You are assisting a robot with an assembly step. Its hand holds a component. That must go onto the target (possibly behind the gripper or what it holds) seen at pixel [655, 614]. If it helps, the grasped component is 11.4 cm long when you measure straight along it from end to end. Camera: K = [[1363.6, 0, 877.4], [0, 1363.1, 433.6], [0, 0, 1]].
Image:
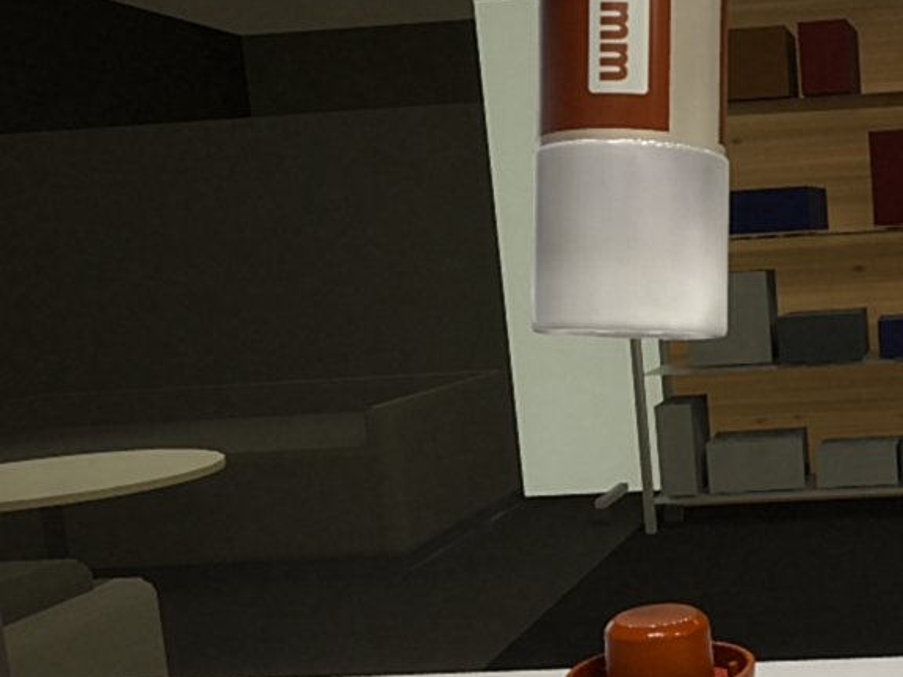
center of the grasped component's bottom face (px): (630, 335)
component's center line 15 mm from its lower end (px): (632, 174)
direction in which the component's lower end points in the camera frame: [-0.02, 1.00, 0.03]
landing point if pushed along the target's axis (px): (655, 626)
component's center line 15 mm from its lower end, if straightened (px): (616, 172)

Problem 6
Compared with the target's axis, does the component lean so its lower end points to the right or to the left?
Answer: left

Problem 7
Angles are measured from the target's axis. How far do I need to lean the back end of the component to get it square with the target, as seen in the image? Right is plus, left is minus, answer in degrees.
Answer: -5.5°

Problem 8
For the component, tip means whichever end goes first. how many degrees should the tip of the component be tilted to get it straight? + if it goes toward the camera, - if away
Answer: -5.8°

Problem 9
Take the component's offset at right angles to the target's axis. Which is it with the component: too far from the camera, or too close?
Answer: Too close to the camera, 4.2 mm.

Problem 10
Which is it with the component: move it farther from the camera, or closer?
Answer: Move it farther from the camera, 4.2 mm.
